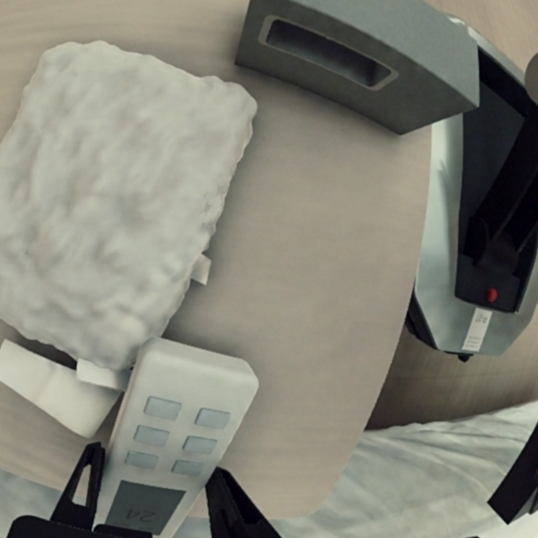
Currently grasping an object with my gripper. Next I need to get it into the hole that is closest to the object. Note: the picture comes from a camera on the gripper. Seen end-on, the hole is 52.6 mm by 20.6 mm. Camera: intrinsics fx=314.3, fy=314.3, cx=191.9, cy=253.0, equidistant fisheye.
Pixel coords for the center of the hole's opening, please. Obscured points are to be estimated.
(328, 54)
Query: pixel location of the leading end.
(204, 356)
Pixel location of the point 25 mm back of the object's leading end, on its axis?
(184, 403)
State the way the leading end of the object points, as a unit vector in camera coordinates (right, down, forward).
[0.34, -0.94, -0.09]
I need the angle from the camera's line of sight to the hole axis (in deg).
54
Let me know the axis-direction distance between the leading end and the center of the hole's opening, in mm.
136
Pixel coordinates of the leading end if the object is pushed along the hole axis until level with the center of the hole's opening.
(298, 52)
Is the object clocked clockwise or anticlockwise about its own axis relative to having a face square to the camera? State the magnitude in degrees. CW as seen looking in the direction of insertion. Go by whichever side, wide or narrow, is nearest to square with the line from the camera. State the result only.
19 degrees clockwise
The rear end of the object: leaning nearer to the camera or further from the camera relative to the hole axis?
nearer
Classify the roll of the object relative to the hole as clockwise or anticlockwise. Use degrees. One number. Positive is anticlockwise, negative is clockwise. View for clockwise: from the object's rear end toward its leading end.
-8
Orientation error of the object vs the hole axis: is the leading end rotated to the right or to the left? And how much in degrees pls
2 degrees right
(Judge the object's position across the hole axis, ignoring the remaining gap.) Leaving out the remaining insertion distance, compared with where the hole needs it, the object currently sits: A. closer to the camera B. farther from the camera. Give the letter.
B
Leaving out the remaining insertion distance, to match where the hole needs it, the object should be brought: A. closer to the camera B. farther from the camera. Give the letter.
A
